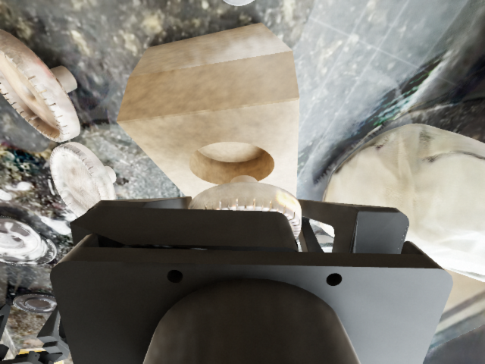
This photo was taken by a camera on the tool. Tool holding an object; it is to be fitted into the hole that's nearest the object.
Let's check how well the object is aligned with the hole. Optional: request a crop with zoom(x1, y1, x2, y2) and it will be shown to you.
zoom(150, 70, 380, 300)
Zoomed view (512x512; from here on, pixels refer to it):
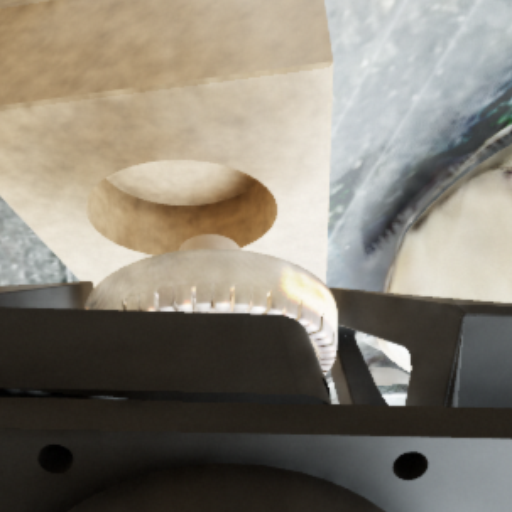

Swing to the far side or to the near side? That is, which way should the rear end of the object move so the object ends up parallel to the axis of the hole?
Far side
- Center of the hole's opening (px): (182, 216)
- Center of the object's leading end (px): (209, 252)
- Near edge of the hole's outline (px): (180, 159)
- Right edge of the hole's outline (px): (276, 216)
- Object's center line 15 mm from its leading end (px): (209, 293)
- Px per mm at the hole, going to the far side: 1.6
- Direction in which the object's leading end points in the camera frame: [-0.01, -0.81, 0.59]
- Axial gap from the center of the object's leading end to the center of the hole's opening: 13.4 mm
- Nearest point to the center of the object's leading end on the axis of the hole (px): (181, 253)
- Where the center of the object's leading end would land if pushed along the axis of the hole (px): (208, 214)
